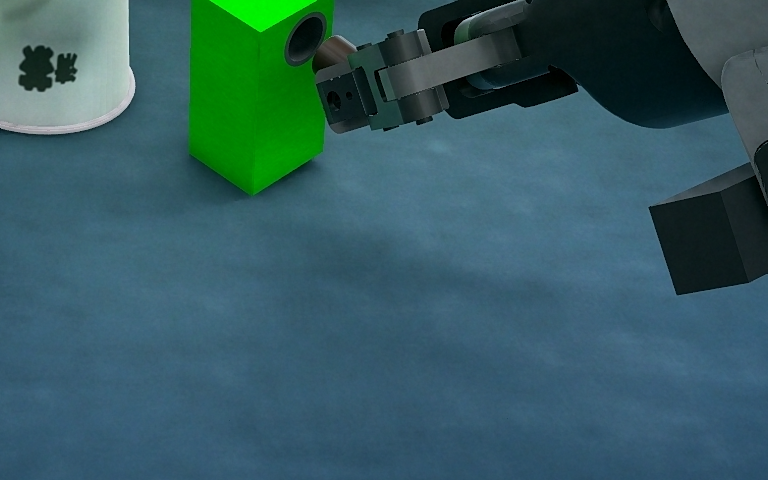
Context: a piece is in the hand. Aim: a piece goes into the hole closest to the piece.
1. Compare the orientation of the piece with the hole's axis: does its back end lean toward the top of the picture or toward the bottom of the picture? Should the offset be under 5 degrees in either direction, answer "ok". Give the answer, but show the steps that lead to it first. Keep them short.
Leading end at [328, 55]
10 mm back along its center line: [348, 70]
If it were straight, that would be at [350, 69]
The difference has a component of 1.5 px toward the bottom of the picture
At about 3.01 px/mm, that's 1.5 / 3.01 = 0.5 mm
Its back end leans asin(0.5 / 10) = 3° that way, so its leading end points toward the top of the picture
Answer: ok
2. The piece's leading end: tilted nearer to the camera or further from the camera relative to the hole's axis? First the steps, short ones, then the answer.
If it were straight, the piece would be seen about 59° from end-on
It's seen about 55° from end-on
Its back end leans 59 - 55 = 4° nearer to the camera, so its leading end points further from the camera
Answer: Further
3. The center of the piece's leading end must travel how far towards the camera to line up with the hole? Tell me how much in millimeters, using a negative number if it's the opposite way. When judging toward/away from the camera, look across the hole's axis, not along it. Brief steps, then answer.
Leading end at [328, 55], hole at [305, 39]
Gap along the axis ≈ 10.8 mm
Pushed straight in, it lands at [305, 41]
Its miss has a component of 1.1 px further from the camera
Scale that way ≈ 1.58 px/mm
Offset = 1.1 / 1.58 = 0.7 mm
Answer: +0.7
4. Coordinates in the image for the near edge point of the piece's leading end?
[317, 48]
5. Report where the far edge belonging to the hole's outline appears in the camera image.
[316, 46]
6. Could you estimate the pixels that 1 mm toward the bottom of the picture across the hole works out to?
3.0
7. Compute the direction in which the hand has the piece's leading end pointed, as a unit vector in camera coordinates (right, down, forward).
[-0.68, -0.52, 0.51]
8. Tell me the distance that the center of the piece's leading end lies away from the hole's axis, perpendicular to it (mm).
0.9 mm
